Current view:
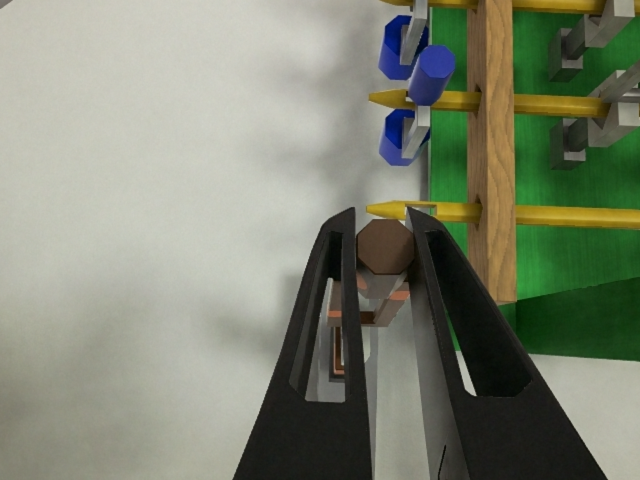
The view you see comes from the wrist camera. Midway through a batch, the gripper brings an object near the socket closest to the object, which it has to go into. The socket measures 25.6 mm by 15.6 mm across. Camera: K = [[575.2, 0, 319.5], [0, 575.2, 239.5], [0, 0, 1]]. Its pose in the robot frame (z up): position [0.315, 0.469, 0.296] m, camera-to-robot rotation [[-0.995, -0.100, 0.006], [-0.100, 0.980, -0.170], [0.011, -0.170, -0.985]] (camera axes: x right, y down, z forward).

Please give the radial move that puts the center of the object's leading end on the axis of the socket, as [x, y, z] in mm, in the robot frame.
[-1.7, 1.4, 0.0]
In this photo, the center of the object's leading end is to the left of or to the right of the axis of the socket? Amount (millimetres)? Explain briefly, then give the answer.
Leading end at [345, 350], socket at [347, 353]
Gap along the axis ≈ 13.9 mm
Pushed straight in, it lands at [343, 349]
Its miss has a component of 3.5 px to the left
Scale that way ≈ 2.27 px/mm
Offset = 3.5 / 2.27 = 1.5 mm
Final answer: Left, 1.5 mm
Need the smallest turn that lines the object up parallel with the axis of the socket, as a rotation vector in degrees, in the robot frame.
[-10, 0, 0]
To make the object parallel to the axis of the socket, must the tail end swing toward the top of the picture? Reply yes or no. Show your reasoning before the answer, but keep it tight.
Leading end at [345, 350]
50 mm back along its center line: [354, 326]
If it were straight, that would be at [353, 352]
The difference has a component of 26.5 px toward the top of the picture
At about 3.04 px/mm, that's 26.5 / 3.04 = 8.7 mm
Its tail end leans asin(8.7 / 50) = 10° that way, so its leading end points toward the bottom of the picture
Final answer: No
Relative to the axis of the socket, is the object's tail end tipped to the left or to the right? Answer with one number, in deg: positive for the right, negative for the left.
1
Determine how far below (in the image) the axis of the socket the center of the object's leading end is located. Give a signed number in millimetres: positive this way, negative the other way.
-1.6
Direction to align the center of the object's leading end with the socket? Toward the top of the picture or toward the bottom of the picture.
Down
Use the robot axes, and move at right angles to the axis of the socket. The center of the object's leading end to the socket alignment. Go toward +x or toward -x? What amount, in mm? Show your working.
Move to the right ≈ 1.5 mm, along [-1.00, -0.10, 0.00]
Move toward the bottom of the picture ≈ 1.6 mm, along [-0.10, 1.00, 0.00]
x: 1.5 × -1.0 + 1.6 × -0.1 = -1.7 mm
Final answer: -x, 1.7 mm
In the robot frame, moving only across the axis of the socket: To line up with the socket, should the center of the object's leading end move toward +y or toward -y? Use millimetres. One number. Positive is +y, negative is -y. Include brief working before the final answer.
Move to the right ≈ 1.5 mm, along [-1.00, -0.10, 0.00]
Move toward the bottom of the picture ≈ 1.6 mm, along [-0.10, 1.00, 0.00]
y: 1.5 × -0.1 + 1.6 × 1.0 = 1.5 mm
Final answer: 1.5
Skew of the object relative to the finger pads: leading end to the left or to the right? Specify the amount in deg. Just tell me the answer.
Left, 2°
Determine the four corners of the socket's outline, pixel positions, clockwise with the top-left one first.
[330, 323], [366, 324], [364, 383], [328, 382]
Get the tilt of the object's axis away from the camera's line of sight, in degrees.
10°
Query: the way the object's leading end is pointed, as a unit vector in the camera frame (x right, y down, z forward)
[-0.02, 0.34, 0.94]
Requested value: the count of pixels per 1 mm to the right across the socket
2.3
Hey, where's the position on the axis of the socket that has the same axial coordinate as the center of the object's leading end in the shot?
[349, 353]
